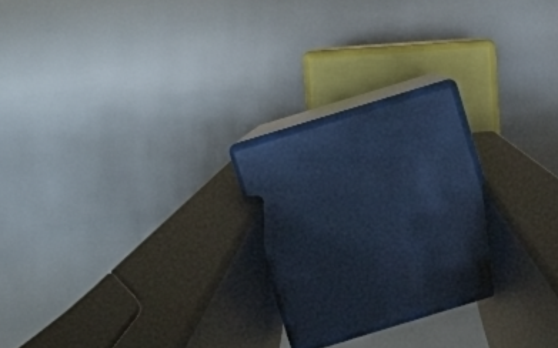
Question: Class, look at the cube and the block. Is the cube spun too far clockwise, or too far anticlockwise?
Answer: anticlockwise

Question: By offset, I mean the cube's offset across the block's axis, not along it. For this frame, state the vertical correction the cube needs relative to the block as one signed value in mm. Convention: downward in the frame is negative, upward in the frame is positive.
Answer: +5.0 mm

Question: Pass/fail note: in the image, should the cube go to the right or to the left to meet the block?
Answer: To the right

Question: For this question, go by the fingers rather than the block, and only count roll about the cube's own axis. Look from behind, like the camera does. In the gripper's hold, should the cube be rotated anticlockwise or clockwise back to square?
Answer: It should be rotated clockwise by 13 degrees.

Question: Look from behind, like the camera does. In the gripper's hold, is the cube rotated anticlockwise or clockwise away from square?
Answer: It's rotated anticlockwise by 13 degrees.
